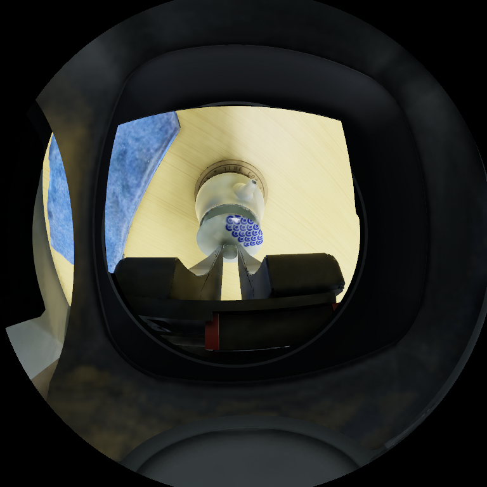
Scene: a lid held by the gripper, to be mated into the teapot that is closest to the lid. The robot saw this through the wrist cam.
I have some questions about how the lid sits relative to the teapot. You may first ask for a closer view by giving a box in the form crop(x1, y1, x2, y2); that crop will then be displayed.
crop(190, 170, 300, 280)
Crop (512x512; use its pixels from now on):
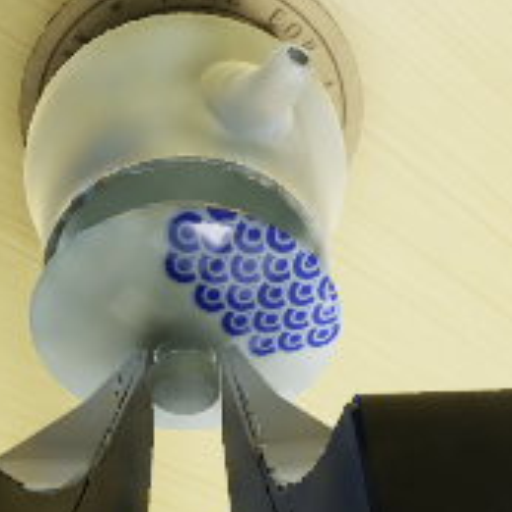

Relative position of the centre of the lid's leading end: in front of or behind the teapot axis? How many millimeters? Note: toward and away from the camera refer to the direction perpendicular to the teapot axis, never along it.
0.0 mm
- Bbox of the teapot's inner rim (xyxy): [52, 166, 318, 381]
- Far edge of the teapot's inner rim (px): [187, 382]
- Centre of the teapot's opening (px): [185, 284]

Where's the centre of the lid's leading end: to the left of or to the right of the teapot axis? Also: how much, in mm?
0.1 mm left

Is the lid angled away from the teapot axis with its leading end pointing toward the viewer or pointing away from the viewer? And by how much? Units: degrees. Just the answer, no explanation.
5 deg toward

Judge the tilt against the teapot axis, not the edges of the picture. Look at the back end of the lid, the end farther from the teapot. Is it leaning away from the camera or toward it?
Away
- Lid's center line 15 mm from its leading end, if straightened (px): [185, 341]
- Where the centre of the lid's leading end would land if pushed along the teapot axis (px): [185, 285]
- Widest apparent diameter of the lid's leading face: 242 px
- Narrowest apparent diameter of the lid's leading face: 178 px
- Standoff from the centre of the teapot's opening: 3.8 mm
